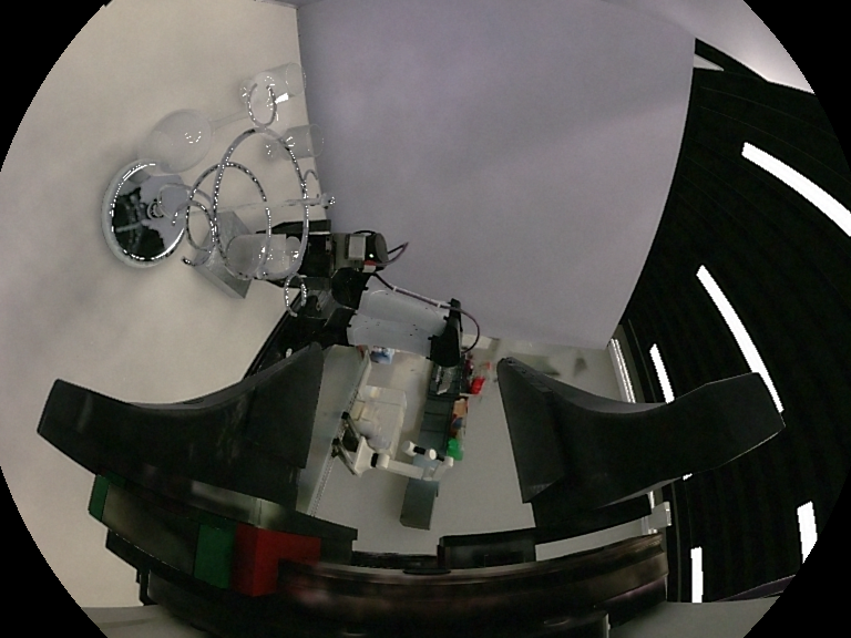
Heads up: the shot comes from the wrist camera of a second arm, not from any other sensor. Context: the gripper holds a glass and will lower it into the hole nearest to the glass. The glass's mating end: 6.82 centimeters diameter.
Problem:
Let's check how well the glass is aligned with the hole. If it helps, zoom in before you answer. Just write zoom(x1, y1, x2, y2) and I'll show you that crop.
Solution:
zoom(200, 200, 320, 320)
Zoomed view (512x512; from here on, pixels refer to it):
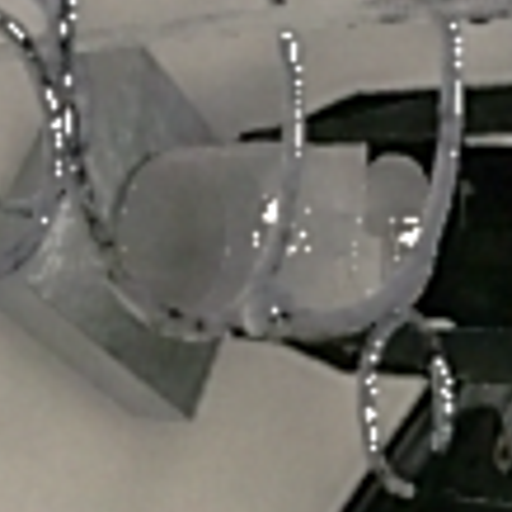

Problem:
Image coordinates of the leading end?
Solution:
(176, 235)

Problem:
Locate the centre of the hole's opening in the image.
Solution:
(164, 240)

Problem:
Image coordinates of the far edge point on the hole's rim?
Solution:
(220, 239)

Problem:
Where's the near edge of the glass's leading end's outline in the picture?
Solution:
(118, 236)

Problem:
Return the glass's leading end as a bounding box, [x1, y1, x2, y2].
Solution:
[118, 150, 230, 320]

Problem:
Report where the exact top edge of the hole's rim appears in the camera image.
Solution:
(168, 150)

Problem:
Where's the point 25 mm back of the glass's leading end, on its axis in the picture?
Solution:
(220, 234)

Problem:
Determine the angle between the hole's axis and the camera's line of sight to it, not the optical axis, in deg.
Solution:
46 deg

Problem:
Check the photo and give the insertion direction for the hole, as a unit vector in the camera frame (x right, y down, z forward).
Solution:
[-0.99, -0.09, 0.15]

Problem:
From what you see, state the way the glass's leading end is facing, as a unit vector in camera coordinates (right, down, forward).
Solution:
[-0.98, -0.09, 0.16]

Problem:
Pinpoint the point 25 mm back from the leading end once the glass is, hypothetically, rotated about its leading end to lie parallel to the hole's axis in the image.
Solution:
(221, 234)

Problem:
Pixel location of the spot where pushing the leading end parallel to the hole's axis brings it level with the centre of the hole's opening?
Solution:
(160, 235)
